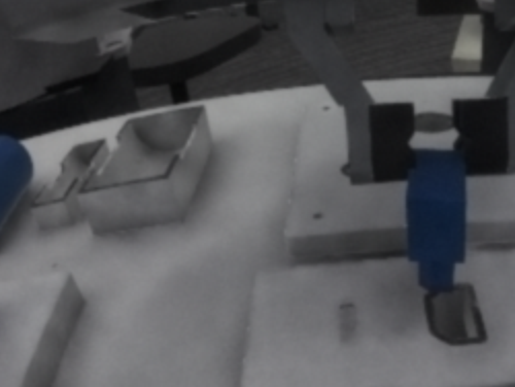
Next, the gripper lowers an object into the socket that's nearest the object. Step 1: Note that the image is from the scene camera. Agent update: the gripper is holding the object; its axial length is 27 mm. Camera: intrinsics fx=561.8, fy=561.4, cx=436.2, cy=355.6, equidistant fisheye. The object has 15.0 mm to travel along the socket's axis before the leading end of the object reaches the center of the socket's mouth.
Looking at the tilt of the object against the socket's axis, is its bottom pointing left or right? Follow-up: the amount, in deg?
1° left
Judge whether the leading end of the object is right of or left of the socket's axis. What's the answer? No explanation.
left
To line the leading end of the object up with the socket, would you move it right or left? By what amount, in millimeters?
5 mm right
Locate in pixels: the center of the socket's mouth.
(453, 312)
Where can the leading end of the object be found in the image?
(435, 267)
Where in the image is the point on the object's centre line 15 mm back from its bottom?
(438, 218)
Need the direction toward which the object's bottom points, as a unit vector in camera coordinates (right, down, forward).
[-0.03, 0.64, 0.77]
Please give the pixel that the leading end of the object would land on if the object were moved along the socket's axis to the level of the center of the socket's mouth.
(435, 311)
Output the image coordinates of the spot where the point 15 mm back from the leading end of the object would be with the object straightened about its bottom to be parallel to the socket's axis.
(436, 216)
